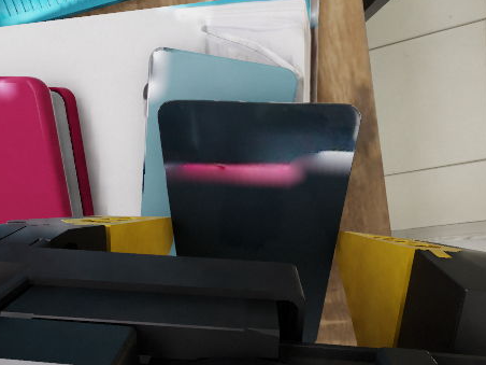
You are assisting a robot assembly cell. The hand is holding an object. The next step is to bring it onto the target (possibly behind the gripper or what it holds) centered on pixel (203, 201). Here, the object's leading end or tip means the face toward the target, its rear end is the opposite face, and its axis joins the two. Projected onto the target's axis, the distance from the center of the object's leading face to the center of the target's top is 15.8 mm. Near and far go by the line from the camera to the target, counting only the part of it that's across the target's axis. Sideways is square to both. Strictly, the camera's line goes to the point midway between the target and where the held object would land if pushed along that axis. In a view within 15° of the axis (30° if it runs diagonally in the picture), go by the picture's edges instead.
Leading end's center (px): (253, 247)
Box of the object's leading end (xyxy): [155, 98, 363, 342]
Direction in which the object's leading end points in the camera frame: [0.06, -0.41, 0.91]
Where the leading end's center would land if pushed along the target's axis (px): (257, 231)
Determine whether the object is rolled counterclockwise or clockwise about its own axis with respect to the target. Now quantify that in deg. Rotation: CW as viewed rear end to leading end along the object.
8° counterclockwise
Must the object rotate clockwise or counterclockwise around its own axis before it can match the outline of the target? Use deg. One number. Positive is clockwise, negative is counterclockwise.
+8
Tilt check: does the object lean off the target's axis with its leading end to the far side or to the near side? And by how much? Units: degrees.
6° to the near side
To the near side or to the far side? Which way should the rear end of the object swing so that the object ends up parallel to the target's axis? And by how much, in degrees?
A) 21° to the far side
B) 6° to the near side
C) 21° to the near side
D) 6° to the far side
B
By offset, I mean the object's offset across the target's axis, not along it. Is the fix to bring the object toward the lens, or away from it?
Toward the lens, 2 mm.
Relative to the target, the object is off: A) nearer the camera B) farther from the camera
B
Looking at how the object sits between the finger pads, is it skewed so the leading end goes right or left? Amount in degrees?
Hard to tell from this view: probably between 27° left and 24° right. A closer look or another angle would help.
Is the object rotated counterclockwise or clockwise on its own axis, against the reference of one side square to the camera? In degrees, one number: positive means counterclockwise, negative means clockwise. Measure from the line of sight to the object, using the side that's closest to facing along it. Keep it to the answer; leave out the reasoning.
+1
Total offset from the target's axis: 36 mm
